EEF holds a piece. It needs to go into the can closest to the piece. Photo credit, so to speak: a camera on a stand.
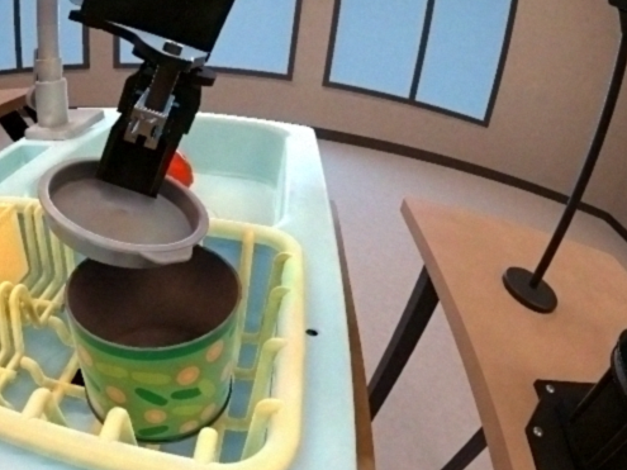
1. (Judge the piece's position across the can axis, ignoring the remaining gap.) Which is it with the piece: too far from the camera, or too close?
Too far from the camera, 24.2 mm.
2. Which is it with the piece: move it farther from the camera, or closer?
Move it closer to the camera, 24.2 mm.
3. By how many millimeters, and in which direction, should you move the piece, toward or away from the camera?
24.2 mm toward the camera
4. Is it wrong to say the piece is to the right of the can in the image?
Yes
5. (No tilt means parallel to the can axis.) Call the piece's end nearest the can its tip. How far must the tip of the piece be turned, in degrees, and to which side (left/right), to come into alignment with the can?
17 degrees, right
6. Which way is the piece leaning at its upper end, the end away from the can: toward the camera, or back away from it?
Toward the camera
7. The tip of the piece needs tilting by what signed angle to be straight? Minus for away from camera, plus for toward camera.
+4°
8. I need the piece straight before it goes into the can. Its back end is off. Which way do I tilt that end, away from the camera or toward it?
Away from the camera.
